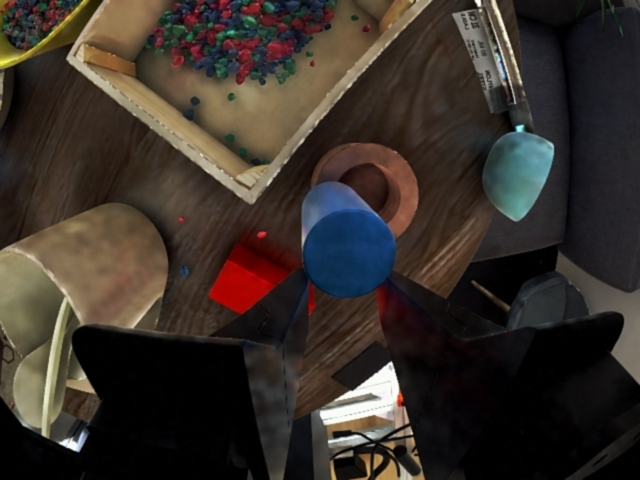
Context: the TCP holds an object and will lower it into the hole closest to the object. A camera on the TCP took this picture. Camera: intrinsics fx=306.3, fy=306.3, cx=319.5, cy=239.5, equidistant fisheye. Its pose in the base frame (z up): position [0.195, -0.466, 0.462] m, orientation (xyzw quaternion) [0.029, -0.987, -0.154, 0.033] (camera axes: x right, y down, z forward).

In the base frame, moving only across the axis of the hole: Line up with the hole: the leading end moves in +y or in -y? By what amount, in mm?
-y, 7.3 mm

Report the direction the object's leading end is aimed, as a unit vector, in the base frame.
[0.01, -0.01, -1.00]

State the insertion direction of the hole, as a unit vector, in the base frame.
[0.00, 0.00, -1.00]

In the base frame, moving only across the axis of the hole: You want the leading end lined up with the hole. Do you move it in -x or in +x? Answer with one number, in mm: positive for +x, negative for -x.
-18.2

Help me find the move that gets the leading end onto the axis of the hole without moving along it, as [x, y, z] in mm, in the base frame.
[-18.2, -7.3, 0.0]

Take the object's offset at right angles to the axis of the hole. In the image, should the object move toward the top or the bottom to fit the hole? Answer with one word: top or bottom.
top

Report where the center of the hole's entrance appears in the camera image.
[367, 197]

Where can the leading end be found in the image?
[331, 211]

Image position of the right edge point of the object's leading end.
[361, 210]

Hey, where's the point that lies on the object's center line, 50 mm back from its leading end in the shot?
[346, 245]

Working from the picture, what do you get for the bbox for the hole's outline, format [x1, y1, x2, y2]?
[333, 163, 400, 230]

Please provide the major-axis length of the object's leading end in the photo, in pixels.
60 px

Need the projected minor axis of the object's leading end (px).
58 px

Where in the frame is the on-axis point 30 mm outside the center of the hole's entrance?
[382, 210]

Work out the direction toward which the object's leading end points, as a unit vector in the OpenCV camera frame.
[-0.06, -0.32, 0.95]

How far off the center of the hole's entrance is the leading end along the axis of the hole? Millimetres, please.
3.6 mm

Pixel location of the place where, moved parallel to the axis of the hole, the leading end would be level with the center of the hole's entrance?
[331, 209]

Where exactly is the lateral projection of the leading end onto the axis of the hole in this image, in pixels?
[369, 198]

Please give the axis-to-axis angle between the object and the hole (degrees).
1°
